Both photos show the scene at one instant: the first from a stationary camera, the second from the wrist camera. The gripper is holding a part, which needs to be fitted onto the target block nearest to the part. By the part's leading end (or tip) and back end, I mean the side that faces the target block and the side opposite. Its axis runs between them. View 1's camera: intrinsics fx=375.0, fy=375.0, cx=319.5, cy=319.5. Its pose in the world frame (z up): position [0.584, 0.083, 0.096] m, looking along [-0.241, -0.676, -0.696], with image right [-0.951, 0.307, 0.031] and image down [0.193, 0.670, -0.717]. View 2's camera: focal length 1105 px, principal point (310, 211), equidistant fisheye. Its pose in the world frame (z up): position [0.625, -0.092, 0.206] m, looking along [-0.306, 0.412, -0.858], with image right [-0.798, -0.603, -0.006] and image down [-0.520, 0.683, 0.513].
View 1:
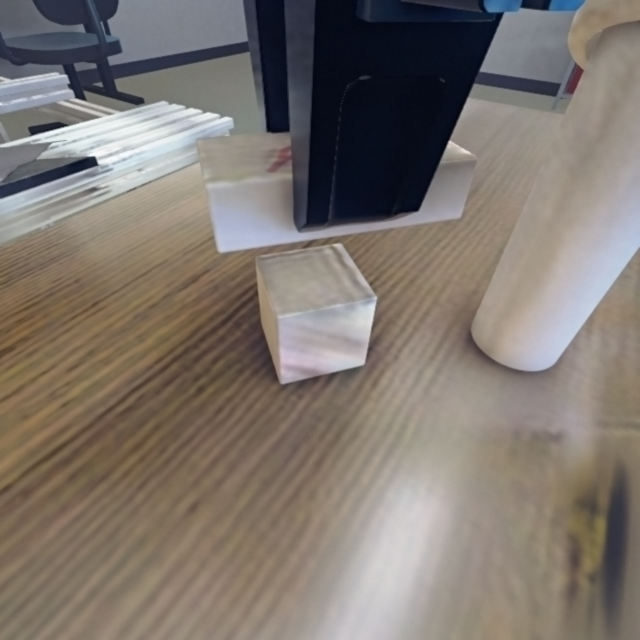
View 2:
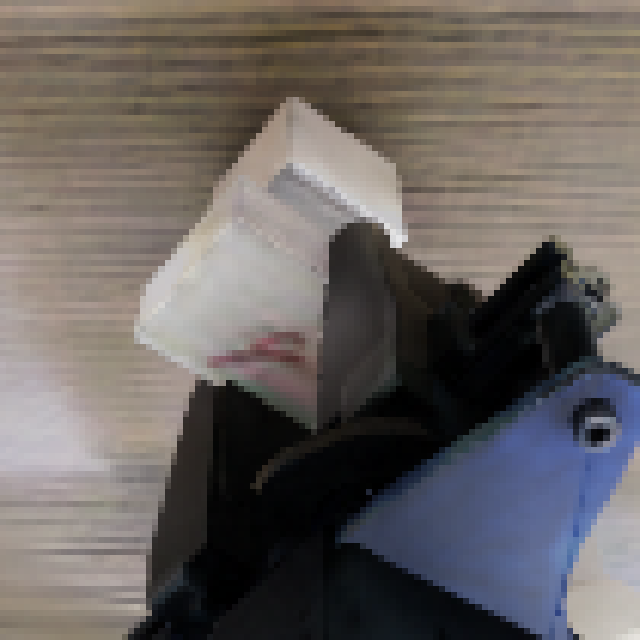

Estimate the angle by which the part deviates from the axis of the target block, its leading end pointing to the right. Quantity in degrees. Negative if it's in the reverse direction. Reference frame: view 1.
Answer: 1

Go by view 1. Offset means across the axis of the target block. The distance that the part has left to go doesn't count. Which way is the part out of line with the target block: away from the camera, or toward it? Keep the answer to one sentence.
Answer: It is out of line away from the camera.

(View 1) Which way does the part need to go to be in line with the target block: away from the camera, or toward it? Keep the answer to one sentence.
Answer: It needs to go toward the camera.

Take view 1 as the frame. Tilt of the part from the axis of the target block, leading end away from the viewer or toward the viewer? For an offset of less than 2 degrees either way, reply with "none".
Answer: none

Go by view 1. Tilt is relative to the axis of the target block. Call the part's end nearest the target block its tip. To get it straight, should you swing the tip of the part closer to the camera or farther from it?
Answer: farther
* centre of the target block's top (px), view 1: (312, 274)
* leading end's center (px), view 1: (329, 207)
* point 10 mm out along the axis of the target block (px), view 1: (313, 245)
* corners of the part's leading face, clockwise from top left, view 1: (206, 197), (408, 175), (461, 219), (218, 254)
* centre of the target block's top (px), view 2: (303, 252)
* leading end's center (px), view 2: (329, 319)
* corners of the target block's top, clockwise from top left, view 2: (287, 159), (410, 239), (318, 335), (199, 263)
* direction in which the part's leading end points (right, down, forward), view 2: [-0.01, -0.49, 0.87]
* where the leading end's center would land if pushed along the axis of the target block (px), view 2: (328, 259)
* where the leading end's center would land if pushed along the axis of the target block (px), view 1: (326, 269)

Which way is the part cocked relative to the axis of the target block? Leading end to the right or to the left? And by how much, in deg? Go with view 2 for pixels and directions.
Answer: left, 1 degree
